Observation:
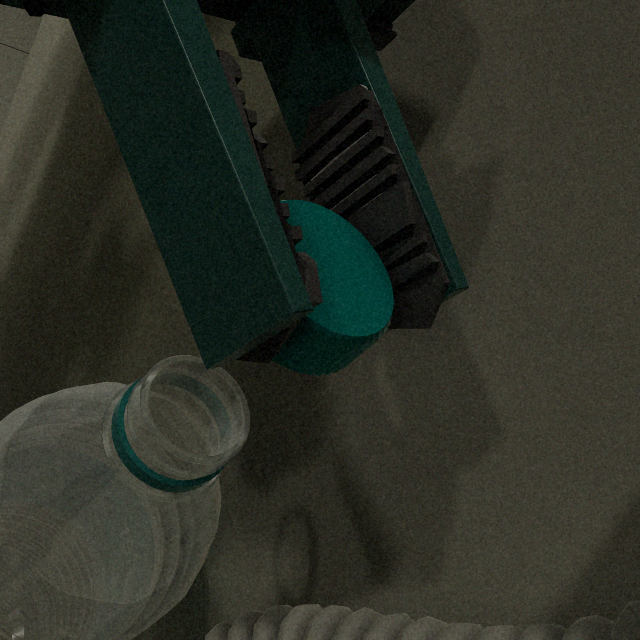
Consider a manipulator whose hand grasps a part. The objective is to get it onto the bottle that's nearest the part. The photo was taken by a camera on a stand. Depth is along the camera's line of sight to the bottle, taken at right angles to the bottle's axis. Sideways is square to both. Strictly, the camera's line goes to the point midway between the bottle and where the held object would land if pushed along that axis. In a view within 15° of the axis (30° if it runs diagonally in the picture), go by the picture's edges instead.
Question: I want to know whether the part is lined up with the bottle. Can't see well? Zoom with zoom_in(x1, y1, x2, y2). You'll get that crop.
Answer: zoom_in(70, 210, 400, 540)
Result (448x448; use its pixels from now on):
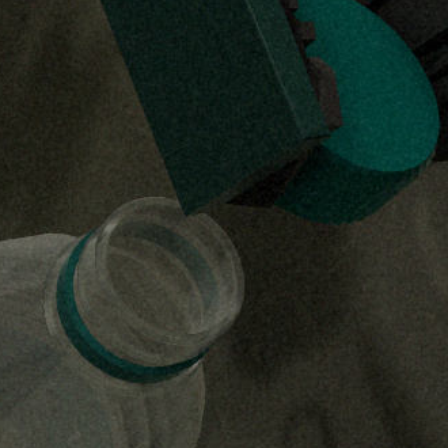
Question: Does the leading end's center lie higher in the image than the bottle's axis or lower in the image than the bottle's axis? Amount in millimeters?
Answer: higher, 1.8 mm
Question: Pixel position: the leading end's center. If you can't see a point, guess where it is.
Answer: (303, 123)
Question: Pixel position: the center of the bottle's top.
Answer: (175, 265)
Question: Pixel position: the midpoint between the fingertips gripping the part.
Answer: (373, 150)
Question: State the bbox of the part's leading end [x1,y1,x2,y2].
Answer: [201, 30, 394, 224]
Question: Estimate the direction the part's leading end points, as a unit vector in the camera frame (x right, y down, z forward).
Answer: [-0.57, 0.51, 0.64]
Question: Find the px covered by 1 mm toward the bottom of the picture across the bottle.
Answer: 5.9
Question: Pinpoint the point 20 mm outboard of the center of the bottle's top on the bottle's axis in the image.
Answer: (233, 209)
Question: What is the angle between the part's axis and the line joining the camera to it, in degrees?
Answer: 49°
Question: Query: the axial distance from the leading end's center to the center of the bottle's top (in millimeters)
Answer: 42.3 mm
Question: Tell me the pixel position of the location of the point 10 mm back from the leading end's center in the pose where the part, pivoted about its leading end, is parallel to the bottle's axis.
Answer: (344, 82)
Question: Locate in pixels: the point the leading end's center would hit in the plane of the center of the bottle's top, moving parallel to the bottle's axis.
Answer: (169, 257)
